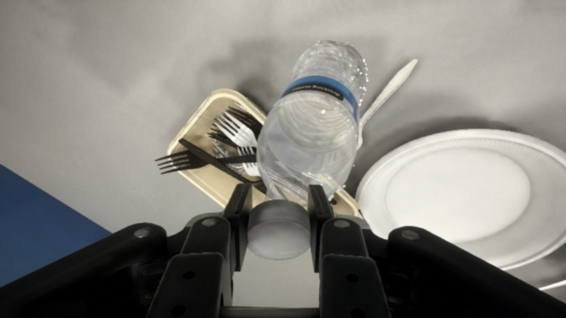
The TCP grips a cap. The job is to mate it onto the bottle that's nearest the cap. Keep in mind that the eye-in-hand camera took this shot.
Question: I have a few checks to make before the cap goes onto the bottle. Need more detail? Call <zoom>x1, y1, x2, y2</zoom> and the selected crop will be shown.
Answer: <zoom>240, 160, 350, 270</zoom>
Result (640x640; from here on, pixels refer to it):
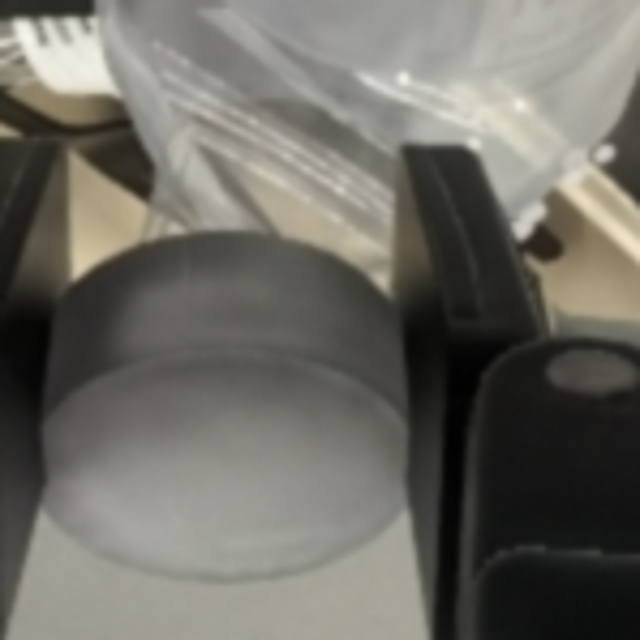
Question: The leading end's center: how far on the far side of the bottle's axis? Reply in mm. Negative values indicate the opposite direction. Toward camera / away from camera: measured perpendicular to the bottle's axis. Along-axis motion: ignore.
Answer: 2.1
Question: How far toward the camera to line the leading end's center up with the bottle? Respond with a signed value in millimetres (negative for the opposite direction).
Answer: 2.1
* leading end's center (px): (224, 351)
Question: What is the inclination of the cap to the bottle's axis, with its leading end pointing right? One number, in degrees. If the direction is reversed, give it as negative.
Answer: -14.7
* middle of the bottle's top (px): (266, 282)
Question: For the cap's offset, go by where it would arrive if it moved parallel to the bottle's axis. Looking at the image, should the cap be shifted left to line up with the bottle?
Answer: No
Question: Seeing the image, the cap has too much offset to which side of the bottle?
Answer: The left
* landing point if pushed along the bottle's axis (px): (244, 293)
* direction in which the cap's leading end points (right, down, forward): [-0.01, -0.62, 0.79]
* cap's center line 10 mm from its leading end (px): (224, 456)
